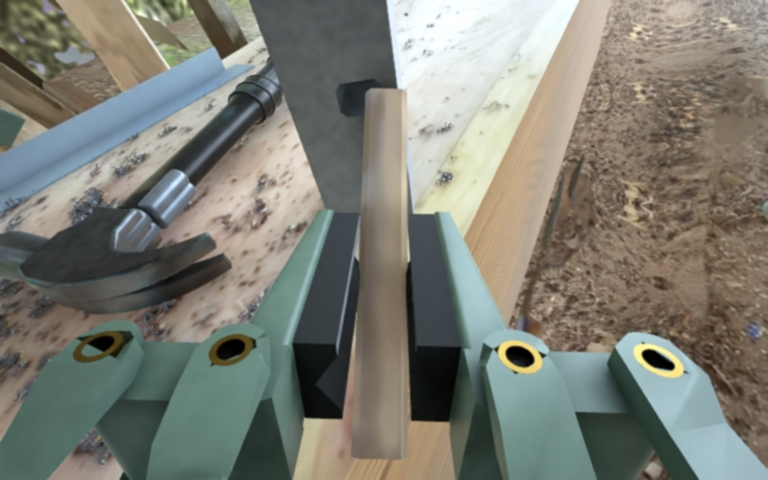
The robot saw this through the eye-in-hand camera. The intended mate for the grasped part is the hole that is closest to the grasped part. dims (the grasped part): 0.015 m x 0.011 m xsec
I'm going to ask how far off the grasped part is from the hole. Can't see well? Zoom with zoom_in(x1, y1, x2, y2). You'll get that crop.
zoom_in(300, 70, 550, 320)
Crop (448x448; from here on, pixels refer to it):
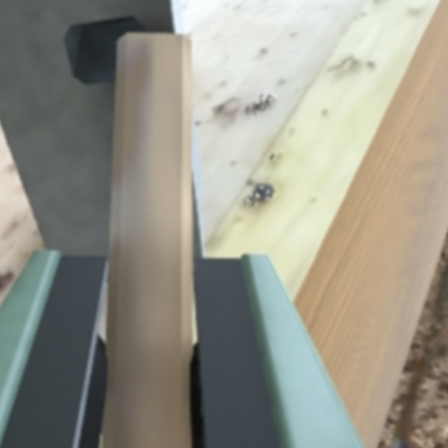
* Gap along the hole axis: 3.3 mm
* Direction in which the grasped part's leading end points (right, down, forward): [0.02, -0.95, 0.31]
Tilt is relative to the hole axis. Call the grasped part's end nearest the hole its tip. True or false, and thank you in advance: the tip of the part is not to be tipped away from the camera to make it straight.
False
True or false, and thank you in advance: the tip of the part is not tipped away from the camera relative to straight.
True
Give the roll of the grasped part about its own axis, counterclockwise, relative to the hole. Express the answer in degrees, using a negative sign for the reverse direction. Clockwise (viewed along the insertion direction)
-9
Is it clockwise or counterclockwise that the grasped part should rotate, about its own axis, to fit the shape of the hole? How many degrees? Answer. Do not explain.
Counterclockwise, 9°
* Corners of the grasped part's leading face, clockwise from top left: (116, 32), (192, 33), (189, 69), (119, 69)
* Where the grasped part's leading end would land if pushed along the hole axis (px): (154, 44)
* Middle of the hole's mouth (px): (108, 52)
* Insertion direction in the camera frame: [0.02, -0.74, 0.67]
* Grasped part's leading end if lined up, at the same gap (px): (107, 59)
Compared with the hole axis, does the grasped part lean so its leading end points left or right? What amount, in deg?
Left, 2°
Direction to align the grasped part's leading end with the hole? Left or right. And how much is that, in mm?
Left, 9.7 mm
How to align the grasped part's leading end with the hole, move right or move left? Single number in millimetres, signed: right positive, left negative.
-9.7
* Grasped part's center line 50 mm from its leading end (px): (150, 279)
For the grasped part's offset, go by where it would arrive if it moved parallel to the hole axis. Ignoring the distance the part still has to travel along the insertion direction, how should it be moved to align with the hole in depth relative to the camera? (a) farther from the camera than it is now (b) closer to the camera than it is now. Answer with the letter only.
a
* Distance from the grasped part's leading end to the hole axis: 10.1 mm
